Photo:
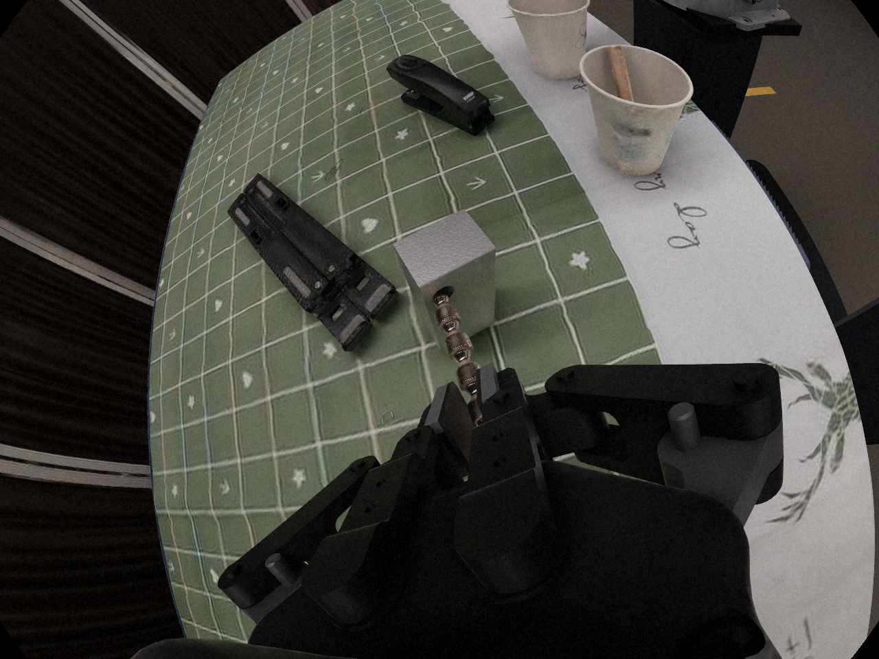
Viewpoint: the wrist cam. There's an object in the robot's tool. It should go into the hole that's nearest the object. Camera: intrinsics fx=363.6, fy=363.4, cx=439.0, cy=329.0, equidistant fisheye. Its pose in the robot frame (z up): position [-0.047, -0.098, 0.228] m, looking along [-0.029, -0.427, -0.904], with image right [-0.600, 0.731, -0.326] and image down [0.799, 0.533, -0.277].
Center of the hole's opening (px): (443, 294)
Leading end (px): (440, 299)
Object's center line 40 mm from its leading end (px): (467, 369)
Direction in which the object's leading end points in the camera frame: [-0.29, -0.79, 0.54]
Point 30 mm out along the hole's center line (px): (475, 344)
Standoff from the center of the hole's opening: 1.3 mm
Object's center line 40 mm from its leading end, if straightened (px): (483, 367)
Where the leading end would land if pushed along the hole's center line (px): (439, 297)
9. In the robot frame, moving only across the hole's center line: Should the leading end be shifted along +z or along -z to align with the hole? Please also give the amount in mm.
-z, 0.2 mm
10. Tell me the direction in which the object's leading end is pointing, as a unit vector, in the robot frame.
[-0.47, -0.86, -0.18]
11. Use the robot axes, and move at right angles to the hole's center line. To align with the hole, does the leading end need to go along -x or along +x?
-x
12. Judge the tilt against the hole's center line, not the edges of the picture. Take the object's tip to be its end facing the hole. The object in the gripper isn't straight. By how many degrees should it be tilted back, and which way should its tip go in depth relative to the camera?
10°, tip toward the camera
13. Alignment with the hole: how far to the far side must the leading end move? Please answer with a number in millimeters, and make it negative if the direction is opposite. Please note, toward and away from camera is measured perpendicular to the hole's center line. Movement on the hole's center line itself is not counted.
0.0
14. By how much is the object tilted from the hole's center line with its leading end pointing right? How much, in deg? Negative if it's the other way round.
9
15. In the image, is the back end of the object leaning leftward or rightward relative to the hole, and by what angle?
Leftward, 9°
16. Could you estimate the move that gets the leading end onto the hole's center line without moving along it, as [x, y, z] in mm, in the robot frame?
[-2.3, 0.9, -0.2]
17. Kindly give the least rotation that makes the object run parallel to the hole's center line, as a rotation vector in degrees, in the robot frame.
[-10, 4, 8]
